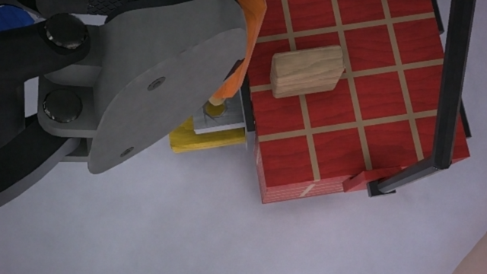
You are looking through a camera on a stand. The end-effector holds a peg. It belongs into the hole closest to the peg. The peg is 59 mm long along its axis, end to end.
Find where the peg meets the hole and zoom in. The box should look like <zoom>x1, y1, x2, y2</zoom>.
<zoom>170, 70, 270, 170</zoom>
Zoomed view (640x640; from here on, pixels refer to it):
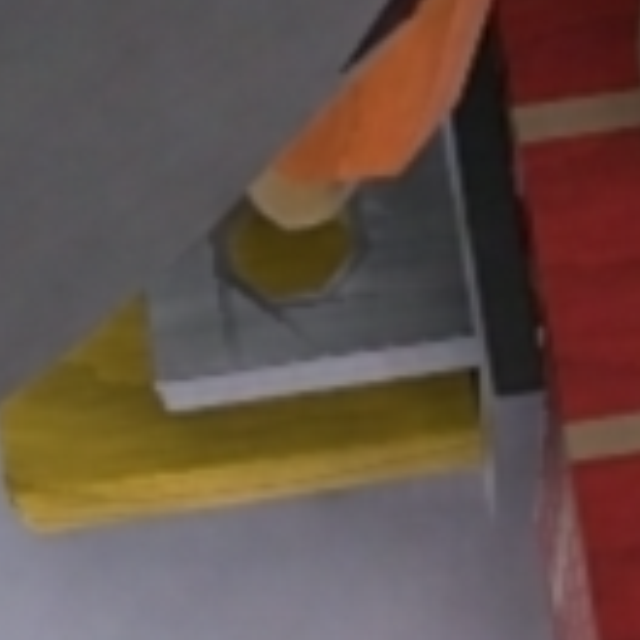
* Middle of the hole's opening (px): (287,233)
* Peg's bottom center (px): (292,202)
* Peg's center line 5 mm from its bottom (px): (301,162)
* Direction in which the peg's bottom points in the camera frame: [-0.16, 0.37, 0.91]
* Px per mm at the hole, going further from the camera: 16.3
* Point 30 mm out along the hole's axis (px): (250,66)
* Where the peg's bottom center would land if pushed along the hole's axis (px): (303,257)
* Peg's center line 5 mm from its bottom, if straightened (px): (286,176)

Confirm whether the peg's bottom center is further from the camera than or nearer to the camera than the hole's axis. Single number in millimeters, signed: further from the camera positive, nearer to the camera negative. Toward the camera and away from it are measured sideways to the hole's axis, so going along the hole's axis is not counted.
-1.6

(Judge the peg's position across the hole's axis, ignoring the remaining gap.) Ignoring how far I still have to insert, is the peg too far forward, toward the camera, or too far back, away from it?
It's too far forward.

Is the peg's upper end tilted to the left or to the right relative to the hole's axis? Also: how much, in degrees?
11 deg right

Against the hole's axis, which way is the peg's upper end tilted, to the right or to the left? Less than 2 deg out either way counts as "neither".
Right

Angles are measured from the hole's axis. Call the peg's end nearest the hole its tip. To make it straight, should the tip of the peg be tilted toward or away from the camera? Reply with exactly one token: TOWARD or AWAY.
AWAY
